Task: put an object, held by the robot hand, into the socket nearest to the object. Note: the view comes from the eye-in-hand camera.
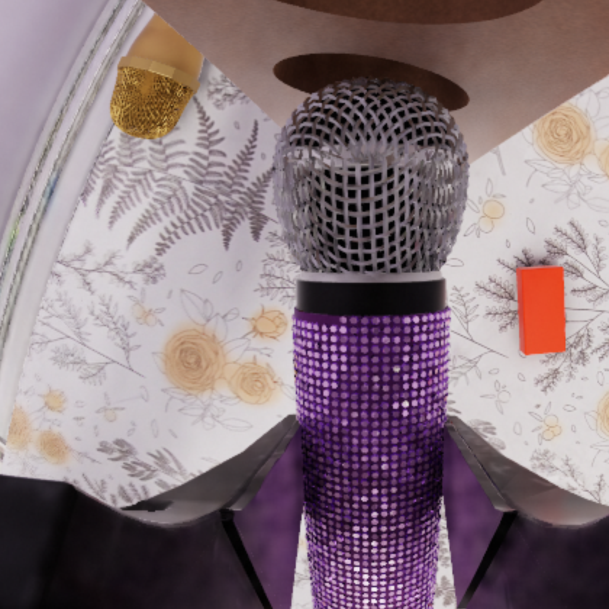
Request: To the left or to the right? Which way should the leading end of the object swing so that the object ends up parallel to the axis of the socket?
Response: Right
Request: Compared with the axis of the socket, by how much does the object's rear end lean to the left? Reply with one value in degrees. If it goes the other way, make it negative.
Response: -9
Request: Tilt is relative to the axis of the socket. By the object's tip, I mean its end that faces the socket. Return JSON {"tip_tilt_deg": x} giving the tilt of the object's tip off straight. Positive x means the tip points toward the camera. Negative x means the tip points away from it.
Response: {"tip_tilt_deg": -2}
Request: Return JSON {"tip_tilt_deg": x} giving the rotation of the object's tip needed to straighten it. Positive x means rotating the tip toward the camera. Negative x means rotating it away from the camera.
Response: {"tip_tilt_deg": 2}
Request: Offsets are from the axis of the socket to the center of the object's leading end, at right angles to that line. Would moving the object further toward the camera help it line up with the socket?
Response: No
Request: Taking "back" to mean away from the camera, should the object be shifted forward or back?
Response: back
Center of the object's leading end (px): [370, 81]
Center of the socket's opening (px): [370, 86]
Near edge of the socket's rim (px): [376, 56]
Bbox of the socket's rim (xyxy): [272, 53, 468, 112]
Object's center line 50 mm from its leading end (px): [370, 266]
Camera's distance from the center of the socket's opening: 15.1 cm
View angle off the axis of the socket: 75°
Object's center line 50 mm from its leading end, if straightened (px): [340, 263]
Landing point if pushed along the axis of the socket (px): [371, 79]
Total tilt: 10°
